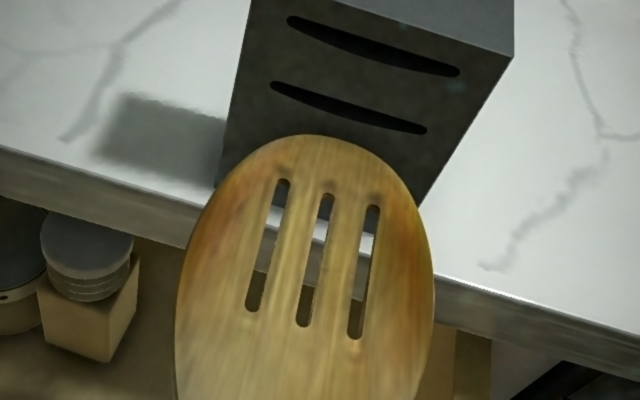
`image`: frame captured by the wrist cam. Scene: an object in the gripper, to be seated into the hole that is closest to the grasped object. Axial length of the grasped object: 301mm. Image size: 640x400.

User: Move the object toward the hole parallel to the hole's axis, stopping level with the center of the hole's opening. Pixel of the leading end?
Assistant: (345, 119)

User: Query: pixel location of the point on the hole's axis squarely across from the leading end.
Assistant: (343, 132)

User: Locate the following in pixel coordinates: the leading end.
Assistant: (341, 140)

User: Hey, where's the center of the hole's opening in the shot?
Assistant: (348, 110)

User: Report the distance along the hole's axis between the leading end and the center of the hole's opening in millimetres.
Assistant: 9 mm

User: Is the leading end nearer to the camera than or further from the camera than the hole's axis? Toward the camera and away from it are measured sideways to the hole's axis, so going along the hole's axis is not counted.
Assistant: Further

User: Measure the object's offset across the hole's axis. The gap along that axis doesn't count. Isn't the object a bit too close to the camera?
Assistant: No

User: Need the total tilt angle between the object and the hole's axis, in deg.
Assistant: 1
